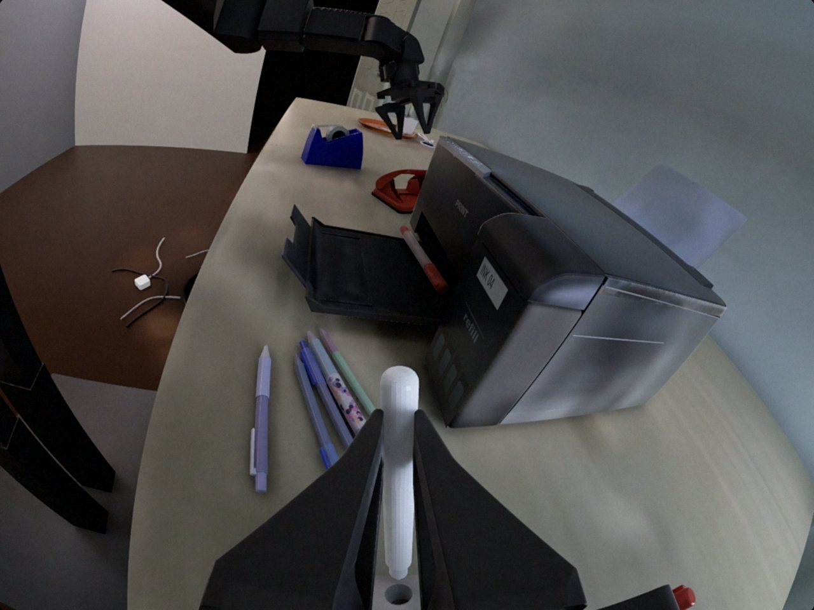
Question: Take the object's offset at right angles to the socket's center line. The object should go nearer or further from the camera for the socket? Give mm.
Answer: Nearer, 9 mm.
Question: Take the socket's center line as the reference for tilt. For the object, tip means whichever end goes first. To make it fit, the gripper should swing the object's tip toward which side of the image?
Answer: Right
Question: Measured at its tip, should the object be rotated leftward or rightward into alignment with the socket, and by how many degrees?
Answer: Rightward, 4°
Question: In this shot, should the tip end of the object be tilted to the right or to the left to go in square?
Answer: It should be tilted to the right.
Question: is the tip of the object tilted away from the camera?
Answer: yes
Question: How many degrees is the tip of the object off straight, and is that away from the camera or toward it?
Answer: 6°, away from the camera
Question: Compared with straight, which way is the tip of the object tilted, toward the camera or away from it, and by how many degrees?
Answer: Away from the camera, 6°
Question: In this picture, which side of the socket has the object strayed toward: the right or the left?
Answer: It has strayed toward the right.
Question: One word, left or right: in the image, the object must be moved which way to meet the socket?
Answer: left
